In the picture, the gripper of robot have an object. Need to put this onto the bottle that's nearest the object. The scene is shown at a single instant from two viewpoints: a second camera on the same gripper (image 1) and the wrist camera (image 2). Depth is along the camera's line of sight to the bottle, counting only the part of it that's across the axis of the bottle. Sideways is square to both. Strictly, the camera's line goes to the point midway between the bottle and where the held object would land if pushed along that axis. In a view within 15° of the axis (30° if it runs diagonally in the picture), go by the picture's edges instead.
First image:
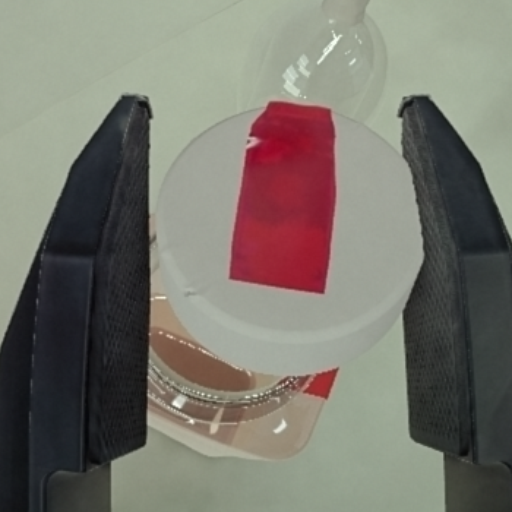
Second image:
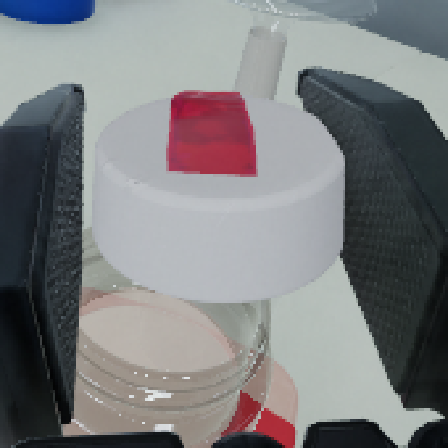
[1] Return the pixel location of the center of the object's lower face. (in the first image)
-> (288, 252)
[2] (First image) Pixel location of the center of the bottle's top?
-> (232, 297)
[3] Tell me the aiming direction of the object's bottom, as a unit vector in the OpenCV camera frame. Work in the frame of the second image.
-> [0.02, 0.93, 0.35]
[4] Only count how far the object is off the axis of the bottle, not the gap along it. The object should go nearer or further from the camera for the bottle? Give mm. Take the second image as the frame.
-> Nearer, 6.8 mm.
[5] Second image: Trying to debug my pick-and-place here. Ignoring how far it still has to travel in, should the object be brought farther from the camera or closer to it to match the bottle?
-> Closer
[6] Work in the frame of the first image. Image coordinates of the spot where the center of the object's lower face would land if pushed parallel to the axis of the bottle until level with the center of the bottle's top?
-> (275, 271)
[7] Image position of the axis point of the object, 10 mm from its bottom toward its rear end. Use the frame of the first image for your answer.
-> (291, 222)
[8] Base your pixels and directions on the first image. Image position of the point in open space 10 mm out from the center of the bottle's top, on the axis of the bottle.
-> (241, 280)
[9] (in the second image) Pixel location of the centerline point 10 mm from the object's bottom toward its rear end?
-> (217, 163)
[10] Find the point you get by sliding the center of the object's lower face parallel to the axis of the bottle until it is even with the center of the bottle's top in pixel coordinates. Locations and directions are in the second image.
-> (205, 263)
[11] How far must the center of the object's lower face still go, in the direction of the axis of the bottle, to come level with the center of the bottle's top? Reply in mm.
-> 9.8 mm
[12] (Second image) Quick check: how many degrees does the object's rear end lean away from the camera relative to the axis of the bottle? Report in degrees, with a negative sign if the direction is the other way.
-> +2.4
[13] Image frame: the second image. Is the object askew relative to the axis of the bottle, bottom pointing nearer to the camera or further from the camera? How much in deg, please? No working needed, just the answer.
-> 2.4° nearer
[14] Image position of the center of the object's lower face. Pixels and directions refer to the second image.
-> (216, 217)
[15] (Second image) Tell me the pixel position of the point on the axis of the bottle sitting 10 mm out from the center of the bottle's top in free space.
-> (174, 233)
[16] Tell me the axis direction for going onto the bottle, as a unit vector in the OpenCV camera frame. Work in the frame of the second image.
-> [-0.15, 0.89, 0.42]
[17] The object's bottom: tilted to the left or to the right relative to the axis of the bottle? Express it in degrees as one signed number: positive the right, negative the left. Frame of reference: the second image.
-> +10.8
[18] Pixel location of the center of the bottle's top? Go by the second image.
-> (163, 282)
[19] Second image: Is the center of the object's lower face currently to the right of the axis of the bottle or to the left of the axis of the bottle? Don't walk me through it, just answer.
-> right
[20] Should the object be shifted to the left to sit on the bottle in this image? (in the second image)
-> Yes
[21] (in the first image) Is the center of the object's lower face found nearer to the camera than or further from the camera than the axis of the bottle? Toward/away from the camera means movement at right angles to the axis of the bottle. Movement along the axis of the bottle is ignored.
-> further
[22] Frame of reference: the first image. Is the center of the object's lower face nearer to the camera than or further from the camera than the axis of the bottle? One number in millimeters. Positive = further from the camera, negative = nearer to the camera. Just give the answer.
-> +8.1
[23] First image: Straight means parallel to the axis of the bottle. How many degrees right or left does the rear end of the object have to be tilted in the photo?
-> 11.0° right.
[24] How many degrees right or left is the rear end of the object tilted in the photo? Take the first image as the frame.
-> 11.0° left.
